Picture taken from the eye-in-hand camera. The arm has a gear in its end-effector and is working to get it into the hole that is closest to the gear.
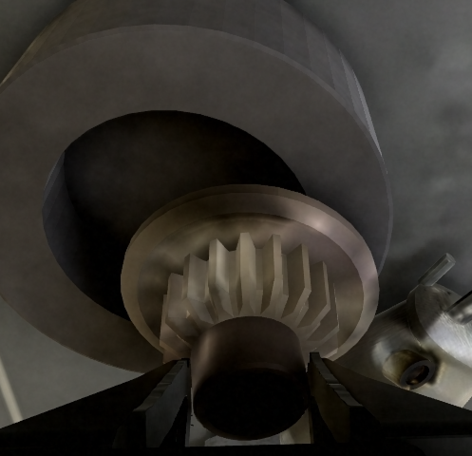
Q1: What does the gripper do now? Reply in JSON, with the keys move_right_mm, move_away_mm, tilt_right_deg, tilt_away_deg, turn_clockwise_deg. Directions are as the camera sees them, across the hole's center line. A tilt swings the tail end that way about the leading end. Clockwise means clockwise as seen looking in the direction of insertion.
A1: {"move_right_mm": -23.0, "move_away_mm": -13.5, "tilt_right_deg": 0, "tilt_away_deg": -4, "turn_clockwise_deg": 0}
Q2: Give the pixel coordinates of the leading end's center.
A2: [251, 284]
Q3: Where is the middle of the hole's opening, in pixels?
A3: [181, 235]
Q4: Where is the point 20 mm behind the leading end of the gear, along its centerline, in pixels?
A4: [251, 332]
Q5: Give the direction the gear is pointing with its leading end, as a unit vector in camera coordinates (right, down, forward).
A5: [-0.04, -0.63, 0.77]
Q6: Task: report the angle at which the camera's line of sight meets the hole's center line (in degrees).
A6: 37
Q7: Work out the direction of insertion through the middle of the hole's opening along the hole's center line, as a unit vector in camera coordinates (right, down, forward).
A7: [-0.04, -0.59, 0.81]
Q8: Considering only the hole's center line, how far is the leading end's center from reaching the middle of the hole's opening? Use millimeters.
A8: 5 mm
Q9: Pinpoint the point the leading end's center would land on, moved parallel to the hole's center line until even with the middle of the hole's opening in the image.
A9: [251, 274]
